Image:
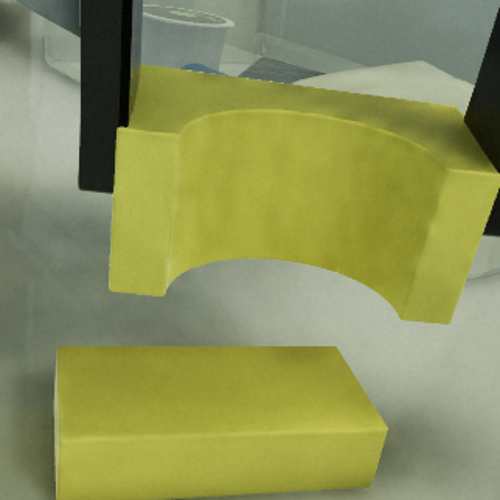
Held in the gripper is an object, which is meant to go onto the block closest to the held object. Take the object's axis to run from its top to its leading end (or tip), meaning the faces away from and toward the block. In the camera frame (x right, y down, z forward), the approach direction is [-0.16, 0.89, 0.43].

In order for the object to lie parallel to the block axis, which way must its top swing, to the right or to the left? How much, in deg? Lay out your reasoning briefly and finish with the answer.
Leading end at (279, 263)
20 mm back along its center line: (298, 166)
If it were straight, that would be at (298, 161)
The difference has a component of 0.0 px to the left
At about 5.78 px/mm, that's 0.0 / 5.78 = 0.0 mm
Its top leans asin(0.0 / 20) = 0° that way
So: 0°

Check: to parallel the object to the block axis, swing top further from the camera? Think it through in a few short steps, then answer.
Leading end at (279, 263)
20 mm back along its center line: (298, 166)
If it were straight, that would be at (298, 161)
The difference has a component of 4.5 px nearer to the camera
At about 1.67 px/mm, that's 4.5 / 1.67 = 2.7 mm
Its top leans asin(2.7 / 20) = 8° that way, so its leading end points further from the camera
So: yes

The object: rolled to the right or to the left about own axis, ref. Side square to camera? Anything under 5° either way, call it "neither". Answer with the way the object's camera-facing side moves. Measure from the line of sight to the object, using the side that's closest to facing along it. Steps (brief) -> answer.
Across its leading end, its midline runs from (118, 246) to (432, 279)
Square to the camera, that would run from (123, 233) to (436, 293)
So it's rolled about 9° to the right
So: right

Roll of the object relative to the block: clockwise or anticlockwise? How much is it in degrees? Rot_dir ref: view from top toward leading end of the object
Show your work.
Across its leading end, its midline runs from (118, 246) to (432, 279)
Matched to the block, that would run from (117, 264) to (422, 263)
So it's rolled about 11° clockwise
So: clockwise, 11°

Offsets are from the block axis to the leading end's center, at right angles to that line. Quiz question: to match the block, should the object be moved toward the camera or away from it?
Toward it

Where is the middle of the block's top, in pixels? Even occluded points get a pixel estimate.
(219, 385)

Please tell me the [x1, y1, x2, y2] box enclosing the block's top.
[55, 343, 391, 440]

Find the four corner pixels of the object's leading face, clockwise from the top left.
(127, 208), (416, 240), (451, 326), (107, 292)

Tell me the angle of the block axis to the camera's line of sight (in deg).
56°

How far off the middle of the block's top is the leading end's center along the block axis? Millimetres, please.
23.7 mm

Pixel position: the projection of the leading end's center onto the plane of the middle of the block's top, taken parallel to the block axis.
(259, 370)
